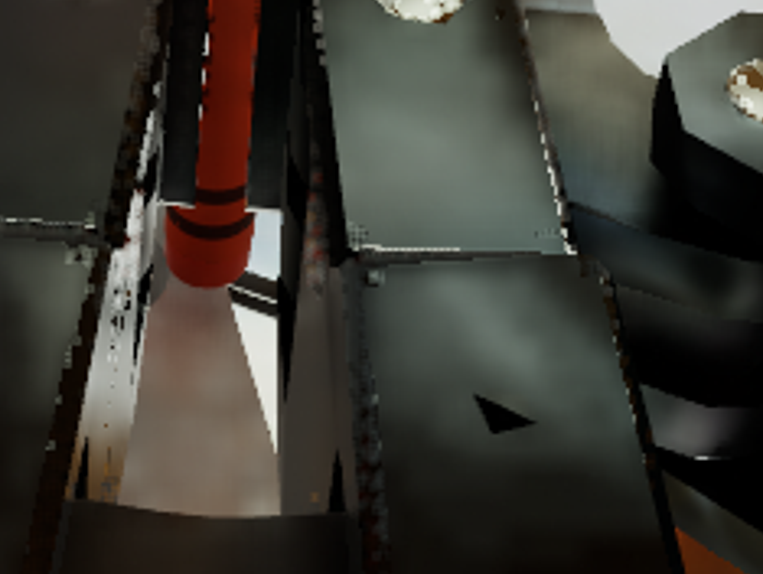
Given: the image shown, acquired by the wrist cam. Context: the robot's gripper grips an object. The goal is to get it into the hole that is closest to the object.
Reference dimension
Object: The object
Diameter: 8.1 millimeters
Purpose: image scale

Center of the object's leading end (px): x=206, y=257
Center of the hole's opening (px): x=116, y=270
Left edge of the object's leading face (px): x=163, y=255
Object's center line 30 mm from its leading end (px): x=228, y=9
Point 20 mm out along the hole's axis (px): x=121, y=131
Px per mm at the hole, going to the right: 11.0
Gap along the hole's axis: 2.9 mm
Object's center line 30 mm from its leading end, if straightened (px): x=226, y=36
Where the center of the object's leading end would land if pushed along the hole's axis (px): x=205, y=276

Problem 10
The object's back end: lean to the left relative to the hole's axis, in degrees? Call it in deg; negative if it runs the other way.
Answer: 0

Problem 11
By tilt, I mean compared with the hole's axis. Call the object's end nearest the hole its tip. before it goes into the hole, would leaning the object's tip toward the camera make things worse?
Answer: yes

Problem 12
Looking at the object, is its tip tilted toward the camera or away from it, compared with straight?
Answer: toward

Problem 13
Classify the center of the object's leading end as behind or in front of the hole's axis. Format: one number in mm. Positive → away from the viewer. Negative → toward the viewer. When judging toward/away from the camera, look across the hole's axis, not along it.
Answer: -0.2
